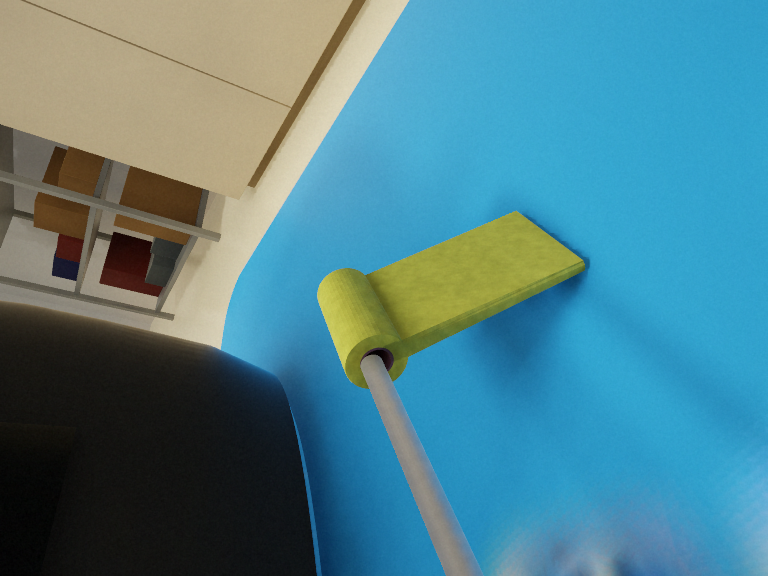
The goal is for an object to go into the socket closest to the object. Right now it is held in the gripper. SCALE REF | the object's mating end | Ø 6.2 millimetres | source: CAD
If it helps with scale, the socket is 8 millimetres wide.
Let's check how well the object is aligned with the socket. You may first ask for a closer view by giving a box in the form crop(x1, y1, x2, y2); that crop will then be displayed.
crop(320, 320, 440, 440)
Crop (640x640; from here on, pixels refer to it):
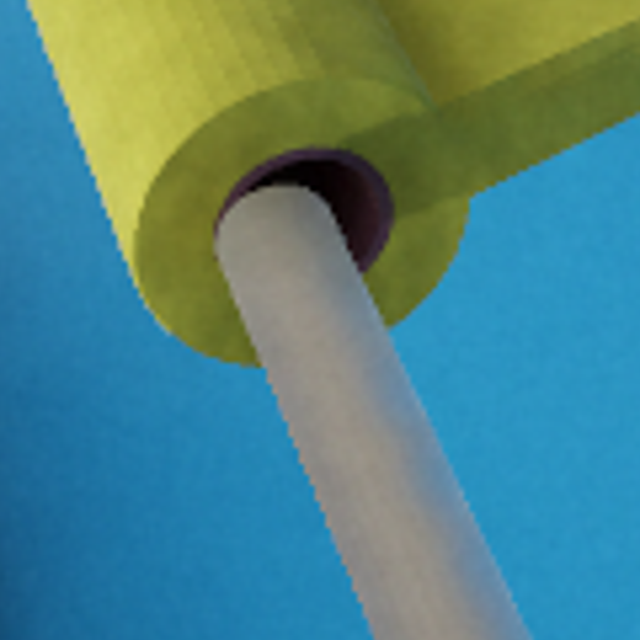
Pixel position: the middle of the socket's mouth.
(304, 226)
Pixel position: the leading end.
(272, 230)
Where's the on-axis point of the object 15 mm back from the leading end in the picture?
(356, 421)
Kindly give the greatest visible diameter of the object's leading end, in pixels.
122
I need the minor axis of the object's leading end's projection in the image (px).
96
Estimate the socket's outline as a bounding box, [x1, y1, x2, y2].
[227, 158, 380, 291]
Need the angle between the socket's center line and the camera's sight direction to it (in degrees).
38
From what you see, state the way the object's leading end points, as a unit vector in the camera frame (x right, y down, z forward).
[-0.27, -0.47, 0.84]
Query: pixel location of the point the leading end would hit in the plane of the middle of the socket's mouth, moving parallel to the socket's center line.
(265, 214)
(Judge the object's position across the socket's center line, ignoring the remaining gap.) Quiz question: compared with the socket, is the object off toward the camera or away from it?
Toward it
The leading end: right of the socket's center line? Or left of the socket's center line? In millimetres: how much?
2 mm left
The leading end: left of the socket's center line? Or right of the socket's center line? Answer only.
Left
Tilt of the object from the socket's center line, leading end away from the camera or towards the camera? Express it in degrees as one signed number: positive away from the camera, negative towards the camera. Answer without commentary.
0
